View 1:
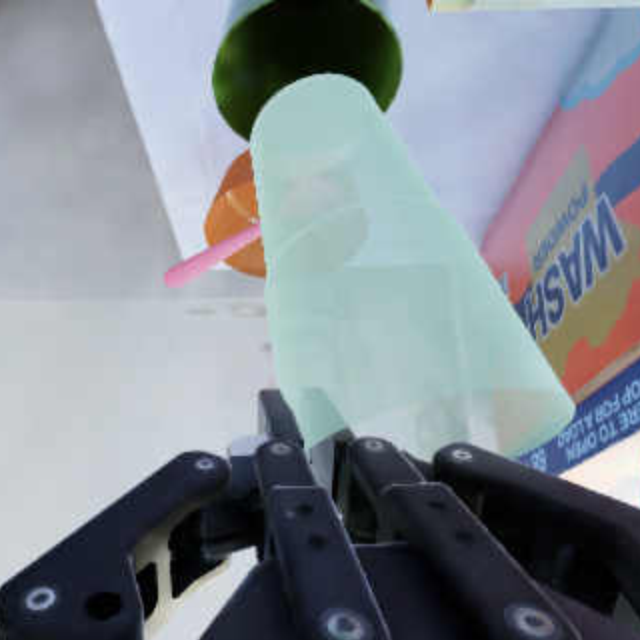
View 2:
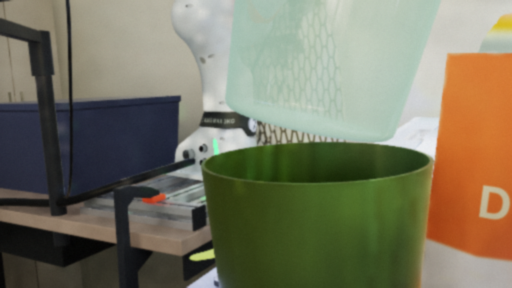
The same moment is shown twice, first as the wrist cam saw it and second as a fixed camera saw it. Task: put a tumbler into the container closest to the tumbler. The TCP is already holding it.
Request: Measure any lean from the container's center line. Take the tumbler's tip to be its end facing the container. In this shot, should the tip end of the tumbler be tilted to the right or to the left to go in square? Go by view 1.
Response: It should be tilted to the right.
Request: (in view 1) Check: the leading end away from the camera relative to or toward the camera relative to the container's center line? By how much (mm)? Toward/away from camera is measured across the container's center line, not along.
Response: away, 12 mm
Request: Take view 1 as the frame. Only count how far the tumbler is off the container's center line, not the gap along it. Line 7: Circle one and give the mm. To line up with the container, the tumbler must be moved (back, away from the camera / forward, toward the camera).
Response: Forward, toward the camera, 12 mm
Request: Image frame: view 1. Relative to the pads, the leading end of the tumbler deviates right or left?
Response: left
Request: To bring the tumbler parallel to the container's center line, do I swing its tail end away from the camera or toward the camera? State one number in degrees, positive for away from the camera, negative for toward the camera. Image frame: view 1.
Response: 4
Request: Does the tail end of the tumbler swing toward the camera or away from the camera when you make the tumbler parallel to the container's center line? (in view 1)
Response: away
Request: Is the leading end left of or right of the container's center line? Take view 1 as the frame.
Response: right
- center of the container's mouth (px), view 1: (304,84)
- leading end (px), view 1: (311,131)
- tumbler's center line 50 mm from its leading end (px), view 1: (340,215)
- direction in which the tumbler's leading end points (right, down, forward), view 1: [-0.12, -0.85, 0.51]
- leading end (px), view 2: (307,122)
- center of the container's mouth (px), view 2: (313,158)
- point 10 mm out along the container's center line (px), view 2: (312,129)
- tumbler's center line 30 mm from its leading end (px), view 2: (328,25)
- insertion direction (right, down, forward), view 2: [0.05, 0.99, 0.14]
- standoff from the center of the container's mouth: 14 mm
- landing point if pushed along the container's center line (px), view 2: (308,165)
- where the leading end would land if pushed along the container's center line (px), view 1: (311,108)
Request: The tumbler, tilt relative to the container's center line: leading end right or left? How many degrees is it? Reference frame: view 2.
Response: left, 14°
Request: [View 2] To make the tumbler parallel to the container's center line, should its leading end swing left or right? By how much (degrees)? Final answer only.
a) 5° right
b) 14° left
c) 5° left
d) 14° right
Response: d
